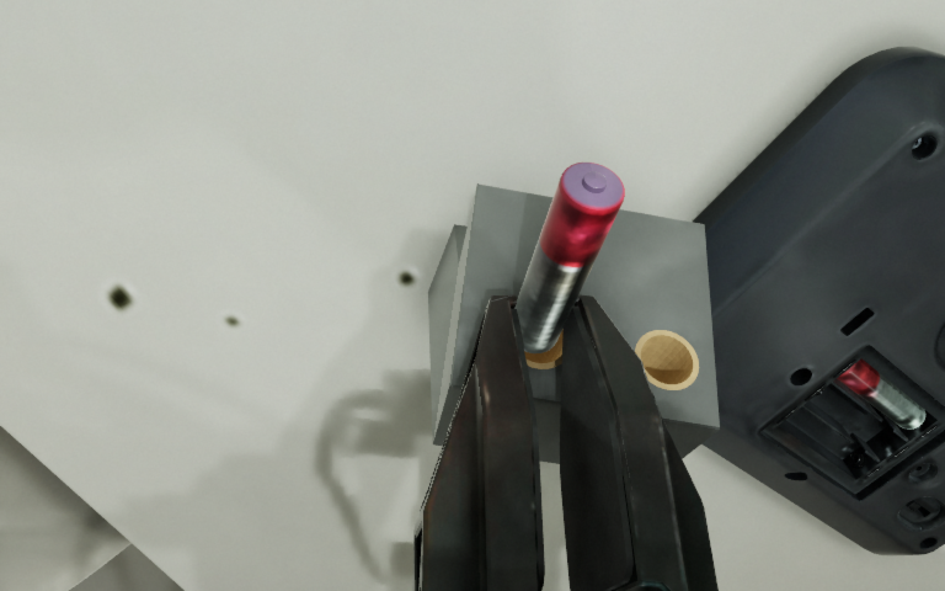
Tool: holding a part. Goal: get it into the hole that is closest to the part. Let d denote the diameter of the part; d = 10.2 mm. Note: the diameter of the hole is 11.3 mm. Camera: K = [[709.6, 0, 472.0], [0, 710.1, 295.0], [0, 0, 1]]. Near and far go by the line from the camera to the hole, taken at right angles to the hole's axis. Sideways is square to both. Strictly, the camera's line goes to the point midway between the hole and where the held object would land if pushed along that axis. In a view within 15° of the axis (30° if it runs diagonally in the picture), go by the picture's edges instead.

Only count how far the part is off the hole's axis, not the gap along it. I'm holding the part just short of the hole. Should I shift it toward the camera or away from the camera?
I should shift it away from the camera.
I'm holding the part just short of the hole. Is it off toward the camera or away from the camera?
It's off toward the camera.
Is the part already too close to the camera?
Yes
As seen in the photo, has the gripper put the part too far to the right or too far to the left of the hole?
It has put it too far to the left.
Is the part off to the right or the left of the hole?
It's off to the left.
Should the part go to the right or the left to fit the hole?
It should go to the right.
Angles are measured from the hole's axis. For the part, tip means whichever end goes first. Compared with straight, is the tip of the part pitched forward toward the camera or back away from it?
The tip is pitched forward toward the camera.
